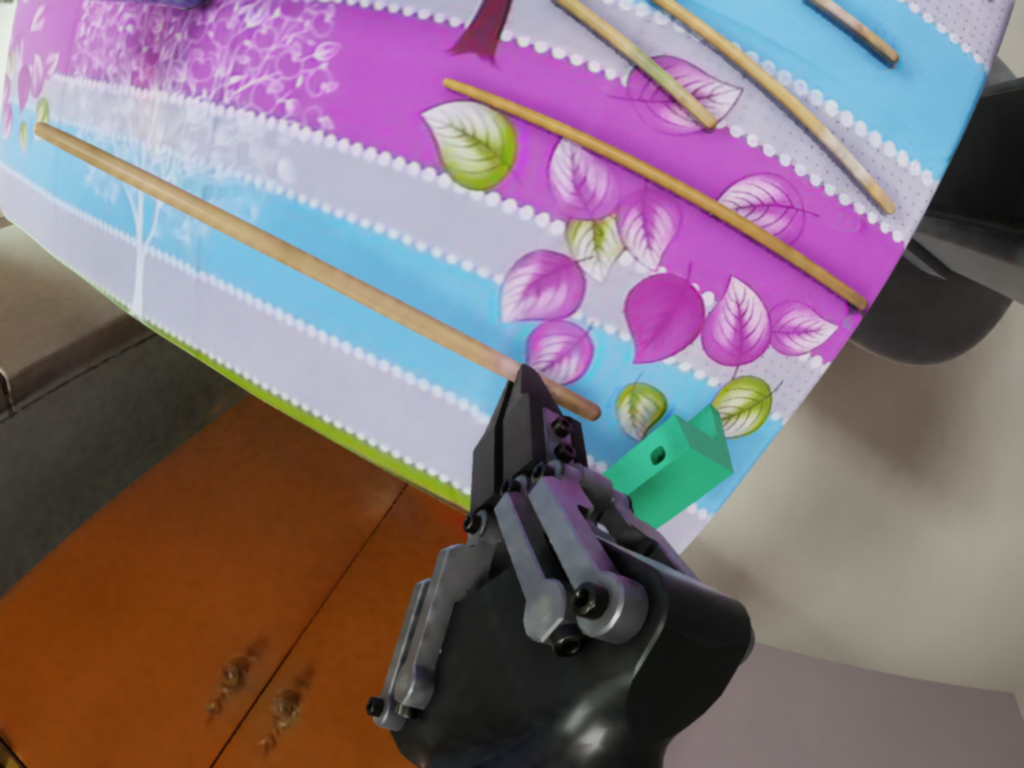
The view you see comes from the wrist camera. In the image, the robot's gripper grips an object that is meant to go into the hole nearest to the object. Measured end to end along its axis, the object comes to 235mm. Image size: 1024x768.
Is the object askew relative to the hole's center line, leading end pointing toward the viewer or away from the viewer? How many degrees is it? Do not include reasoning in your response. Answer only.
toward, 1.4°
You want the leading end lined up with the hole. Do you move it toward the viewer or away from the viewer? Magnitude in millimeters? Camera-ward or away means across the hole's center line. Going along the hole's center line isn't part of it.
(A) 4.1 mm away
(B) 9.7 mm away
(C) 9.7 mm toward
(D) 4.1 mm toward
C
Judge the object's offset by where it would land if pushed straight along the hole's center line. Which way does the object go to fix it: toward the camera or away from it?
Toward the camera, 9.7 mm.
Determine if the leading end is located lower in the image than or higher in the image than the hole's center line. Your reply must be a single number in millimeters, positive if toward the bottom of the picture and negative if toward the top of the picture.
-3.0
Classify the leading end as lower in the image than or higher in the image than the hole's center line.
higher
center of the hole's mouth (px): (657, 455)
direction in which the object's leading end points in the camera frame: [0.80, 0.41, 0.44]
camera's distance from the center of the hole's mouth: 21.3 cm
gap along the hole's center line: 30.8 mm
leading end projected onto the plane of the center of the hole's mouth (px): (647, 441)
